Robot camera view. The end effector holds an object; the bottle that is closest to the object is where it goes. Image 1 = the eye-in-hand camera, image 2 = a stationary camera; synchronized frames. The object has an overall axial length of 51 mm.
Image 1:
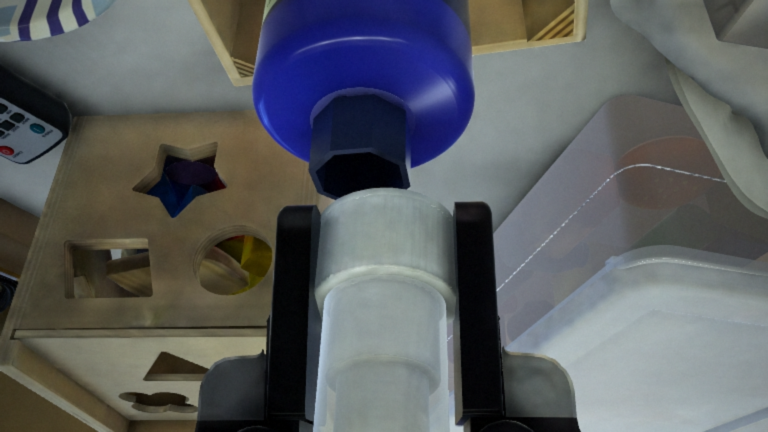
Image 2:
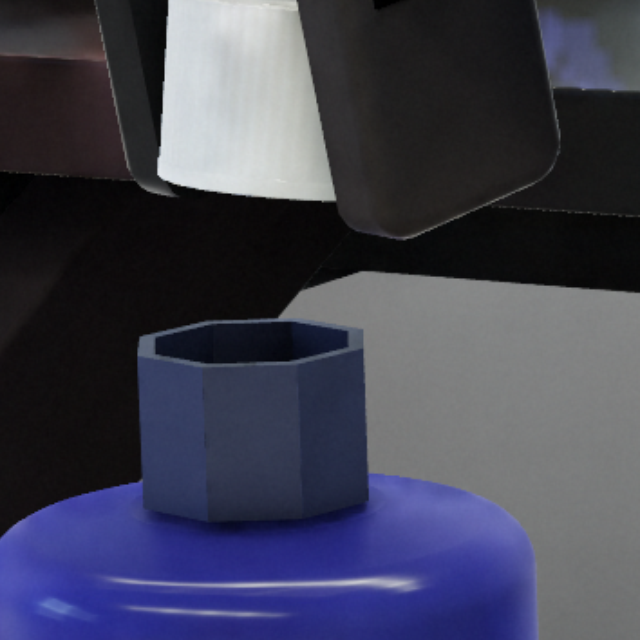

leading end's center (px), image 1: (387, 232)
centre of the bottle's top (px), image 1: (360, 178)
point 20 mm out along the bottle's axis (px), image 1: (356, 261)
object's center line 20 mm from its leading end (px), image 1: (384, 321)
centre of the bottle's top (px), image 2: (251, 342)
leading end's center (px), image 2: (310, 183)
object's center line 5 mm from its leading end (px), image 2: (313, 128)
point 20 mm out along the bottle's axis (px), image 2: (244, 127)
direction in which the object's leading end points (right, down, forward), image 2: [-0.05, 0.99, 0.10]
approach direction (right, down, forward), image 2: [0.04, 0.98, 0.17]
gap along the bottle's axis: 15.2 mm
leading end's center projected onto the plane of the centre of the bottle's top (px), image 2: (315, 346)
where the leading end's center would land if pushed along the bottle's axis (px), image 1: (388, 170)
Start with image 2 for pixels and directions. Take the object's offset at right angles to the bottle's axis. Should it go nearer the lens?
No
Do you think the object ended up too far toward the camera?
Yes
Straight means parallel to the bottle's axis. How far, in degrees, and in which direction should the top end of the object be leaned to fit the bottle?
5° to the left
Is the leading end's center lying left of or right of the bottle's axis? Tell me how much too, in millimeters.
5.9 mm right
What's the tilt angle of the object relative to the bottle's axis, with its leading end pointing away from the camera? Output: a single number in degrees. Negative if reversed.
-4
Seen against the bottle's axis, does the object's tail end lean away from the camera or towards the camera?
away
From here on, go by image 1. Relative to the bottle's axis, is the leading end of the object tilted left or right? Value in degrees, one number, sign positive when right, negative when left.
1
